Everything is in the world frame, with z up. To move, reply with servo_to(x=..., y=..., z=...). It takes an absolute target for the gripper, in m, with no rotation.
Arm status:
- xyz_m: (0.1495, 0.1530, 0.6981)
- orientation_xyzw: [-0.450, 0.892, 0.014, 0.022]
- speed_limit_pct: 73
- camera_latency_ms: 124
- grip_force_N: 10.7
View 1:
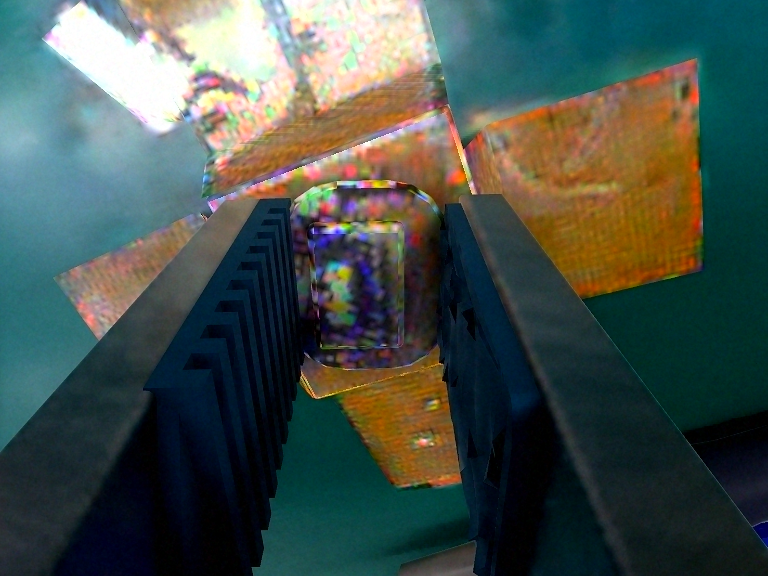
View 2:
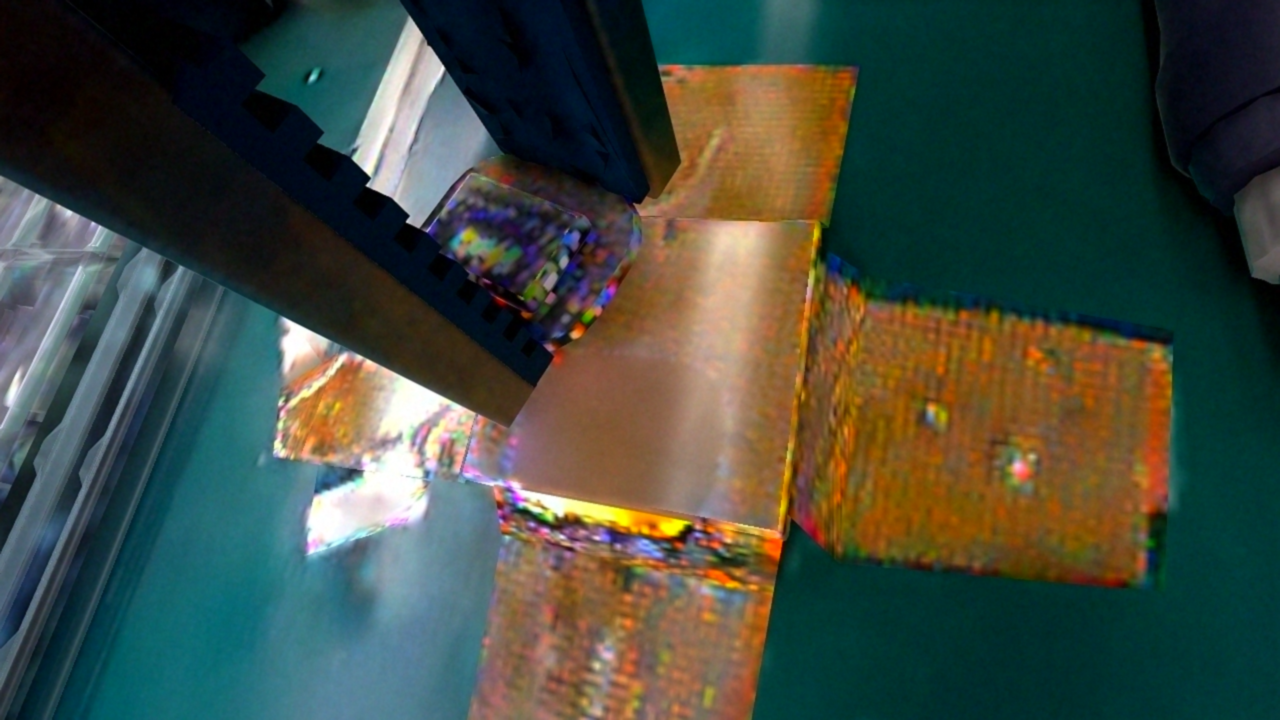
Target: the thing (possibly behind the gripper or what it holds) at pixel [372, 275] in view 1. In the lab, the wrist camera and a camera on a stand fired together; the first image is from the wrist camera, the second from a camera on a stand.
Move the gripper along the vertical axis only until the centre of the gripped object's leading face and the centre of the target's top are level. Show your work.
Now at (0.1495, 0.1530, 0.6981)
Move by (0.0000, 0.0000, -0.0219)
x: 0.1495 + 0.0000 = 0.1495
y: 0.1530 + 0.0000 = 0.1530
z: 0.6981 - 0.0219 = 0.6762
Final answer: servo_to(x=0.1495, y=0.1530, z=0.6762)

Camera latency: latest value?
124 ms
